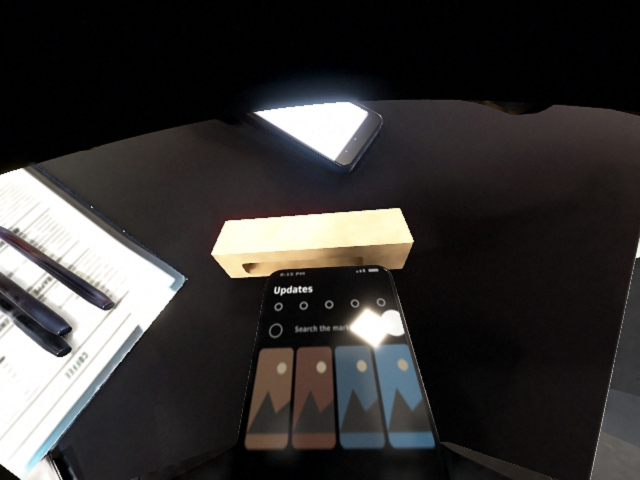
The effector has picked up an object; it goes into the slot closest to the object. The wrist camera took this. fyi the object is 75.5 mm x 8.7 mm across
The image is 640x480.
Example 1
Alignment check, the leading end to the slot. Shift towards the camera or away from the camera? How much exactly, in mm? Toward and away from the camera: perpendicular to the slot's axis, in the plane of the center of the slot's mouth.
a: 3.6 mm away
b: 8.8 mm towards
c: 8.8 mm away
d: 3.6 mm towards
a
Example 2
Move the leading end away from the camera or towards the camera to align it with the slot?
away
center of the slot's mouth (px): (302, 265)
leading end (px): (327, 269)
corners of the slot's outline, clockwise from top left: (240, 263), (364, 256), (363, 267), (247, 274)
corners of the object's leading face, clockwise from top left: (274, 268), (382, 262), (379, 269), (277, 275)
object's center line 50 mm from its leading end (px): (331, 360)
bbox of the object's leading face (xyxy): [274, 262, 382, 275]
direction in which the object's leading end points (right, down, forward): [-0.01, -0.76, 0.65]
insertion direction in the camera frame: [-0.01, -0.76, 0.66]
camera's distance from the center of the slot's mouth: 13.1 cm
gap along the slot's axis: 4.8 mm
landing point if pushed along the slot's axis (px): (327, 262)
